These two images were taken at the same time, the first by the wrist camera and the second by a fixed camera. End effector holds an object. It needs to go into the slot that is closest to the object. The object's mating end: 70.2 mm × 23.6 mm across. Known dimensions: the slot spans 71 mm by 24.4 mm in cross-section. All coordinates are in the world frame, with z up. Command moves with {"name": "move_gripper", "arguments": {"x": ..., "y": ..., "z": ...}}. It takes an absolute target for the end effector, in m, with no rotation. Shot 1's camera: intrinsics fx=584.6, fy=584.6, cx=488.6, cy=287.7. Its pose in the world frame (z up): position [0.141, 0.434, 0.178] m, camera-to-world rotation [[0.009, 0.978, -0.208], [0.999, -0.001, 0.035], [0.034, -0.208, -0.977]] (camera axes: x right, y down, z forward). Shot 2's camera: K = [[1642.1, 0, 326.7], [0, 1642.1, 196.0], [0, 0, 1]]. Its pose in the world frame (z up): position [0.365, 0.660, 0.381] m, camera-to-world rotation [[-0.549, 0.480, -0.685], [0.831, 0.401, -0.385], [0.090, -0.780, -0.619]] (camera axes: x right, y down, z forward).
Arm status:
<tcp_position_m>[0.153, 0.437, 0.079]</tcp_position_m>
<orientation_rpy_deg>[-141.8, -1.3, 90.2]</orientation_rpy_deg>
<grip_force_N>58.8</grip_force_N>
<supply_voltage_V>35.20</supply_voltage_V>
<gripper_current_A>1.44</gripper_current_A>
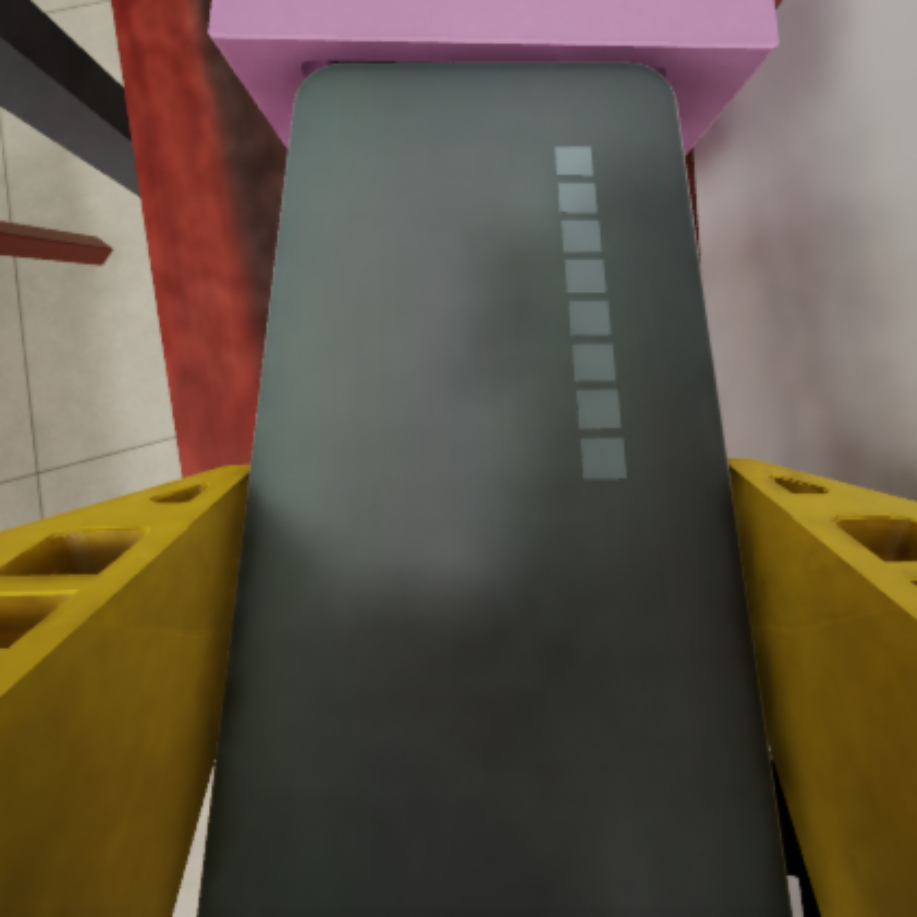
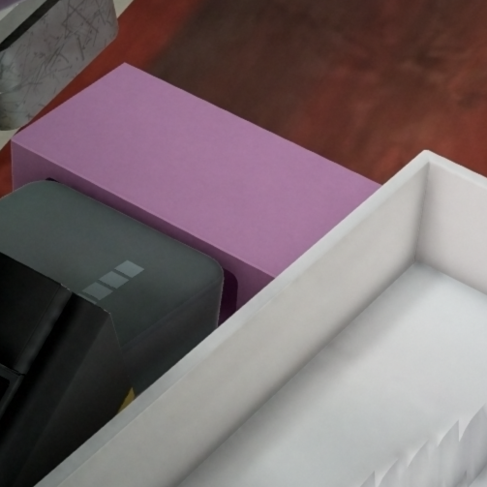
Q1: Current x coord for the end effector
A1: 0.153
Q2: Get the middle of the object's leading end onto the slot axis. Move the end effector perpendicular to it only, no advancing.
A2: {"name": "move_gripper", "arguments": {"x": 0.153, "y": 0.437, "z": 0.076}}
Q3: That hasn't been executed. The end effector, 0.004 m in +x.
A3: {"name": "move_gripper", "arguments": {"x": 0.157, "y": 0.437, "z": 0.079}}
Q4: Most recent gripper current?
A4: 1.44 A
